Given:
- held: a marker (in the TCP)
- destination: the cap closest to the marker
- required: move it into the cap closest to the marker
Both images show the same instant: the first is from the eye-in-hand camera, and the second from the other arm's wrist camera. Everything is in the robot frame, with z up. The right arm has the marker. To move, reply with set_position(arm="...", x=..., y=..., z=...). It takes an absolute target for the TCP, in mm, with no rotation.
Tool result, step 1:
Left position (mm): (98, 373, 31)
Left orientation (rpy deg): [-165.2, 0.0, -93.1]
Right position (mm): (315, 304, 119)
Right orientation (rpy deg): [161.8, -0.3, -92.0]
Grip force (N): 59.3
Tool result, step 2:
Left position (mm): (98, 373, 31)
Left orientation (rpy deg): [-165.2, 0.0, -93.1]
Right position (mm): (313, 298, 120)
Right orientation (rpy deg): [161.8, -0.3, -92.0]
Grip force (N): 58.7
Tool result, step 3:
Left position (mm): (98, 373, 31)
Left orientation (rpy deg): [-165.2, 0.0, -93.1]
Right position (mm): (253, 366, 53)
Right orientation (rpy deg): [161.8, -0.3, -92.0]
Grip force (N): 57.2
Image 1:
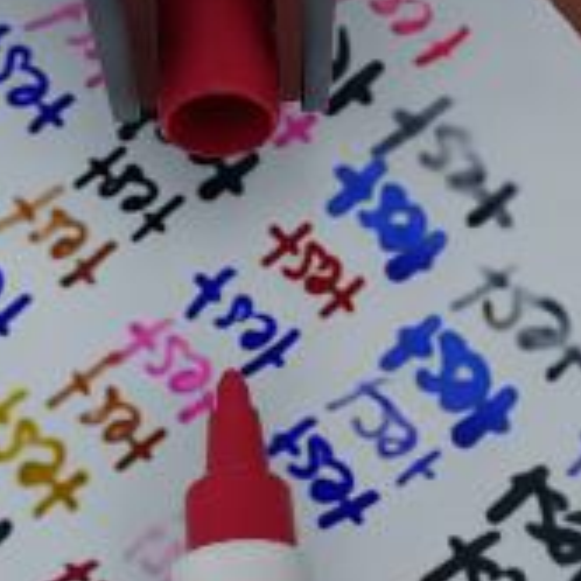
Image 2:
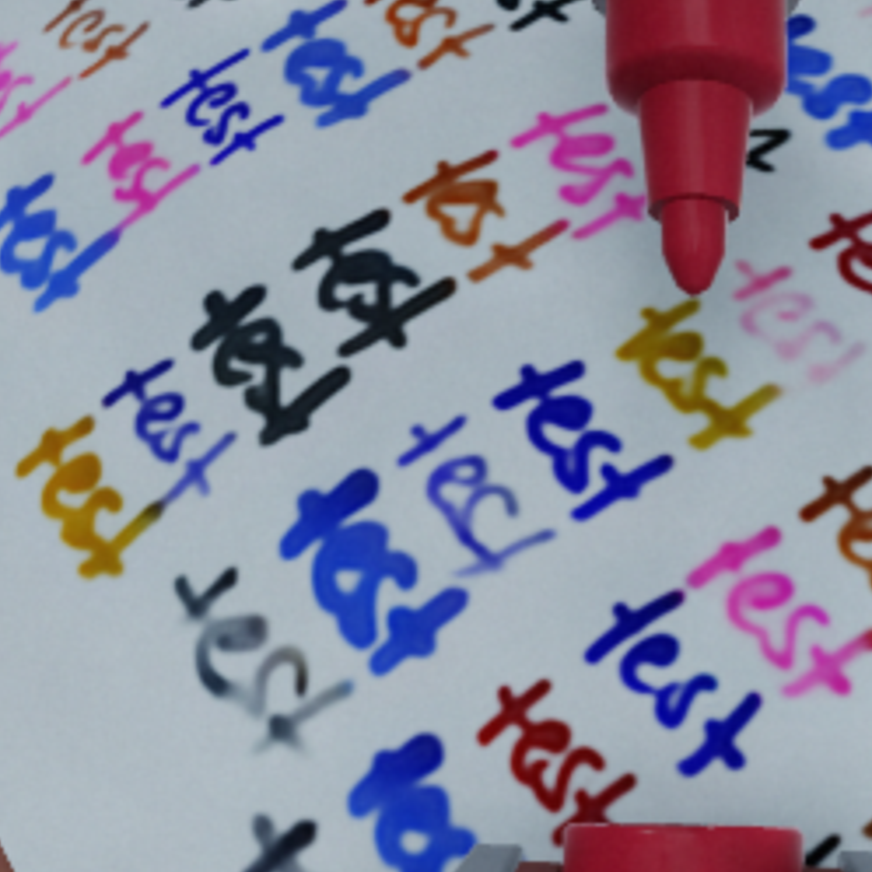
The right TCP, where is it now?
(253, 366, 53)
